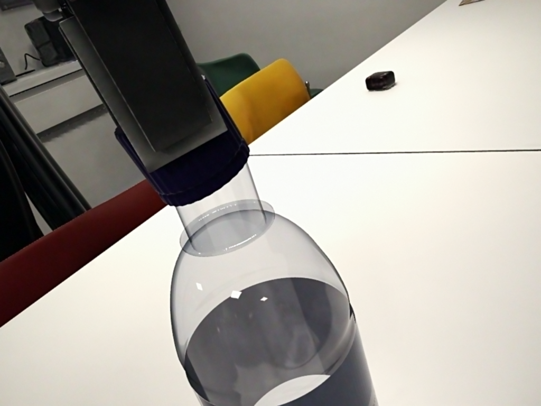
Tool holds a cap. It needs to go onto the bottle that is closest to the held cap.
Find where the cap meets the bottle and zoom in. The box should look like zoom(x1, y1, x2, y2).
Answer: zoom(120, 120, 300, 300)
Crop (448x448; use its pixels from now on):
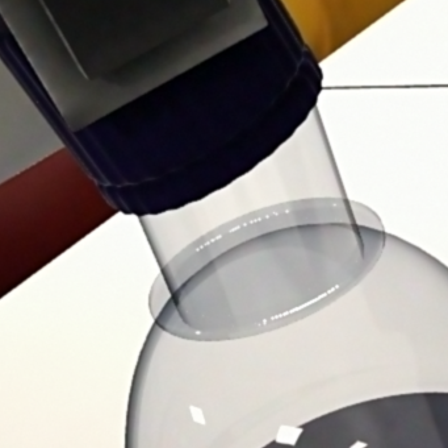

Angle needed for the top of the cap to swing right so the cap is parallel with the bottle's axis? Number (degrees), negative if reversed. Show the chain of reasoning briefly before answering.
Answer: Bottom at (217, 136)
10 mm back along its center line: (171, 68)
If it were straight, that would be at (188, 59)
The difference has a component of 18.6 px left
At about 8.71 px/mm, that's 18.6 / 8.71 = 2.1 mm
Its top leans asin(2.1 / 10) = 12° that way, so its bottom points right
So: +12

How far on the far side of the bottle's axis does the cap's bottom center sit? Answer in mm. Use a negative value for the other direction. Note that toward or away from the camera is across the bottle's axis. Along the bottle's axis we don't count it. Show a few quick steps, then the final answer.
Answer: Bottom at (217, 136), bottle at (264, 258)
Gap along the axis ≈ 17.1 mm
Pushed straight on, it lands at (263, 256)
Its miss has a component of 2.5 px away from the camera
Scale that way ≈ 3.48 px/mm
Offset = 2.5 / 3.48 = 0.7 mm
So: +0.7

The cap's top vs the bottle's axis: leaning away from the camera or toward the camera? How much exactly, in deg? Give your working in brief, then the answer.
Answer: If it were straight, the cap would be seen about 71° from end-on
It's seen about 69° from end-on
Its top leans 71 - 69 = 2° toward the camera, so its bottom points away from the camera
So: 2° toward

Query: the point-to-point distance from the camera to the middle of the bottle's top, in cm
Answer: 14.2 cm

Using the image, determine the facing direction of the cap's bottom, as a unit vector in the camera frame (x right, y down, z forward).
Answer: [0.46, 0.75, 0.48]

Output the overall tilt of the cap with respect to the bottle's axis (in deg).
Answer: 13
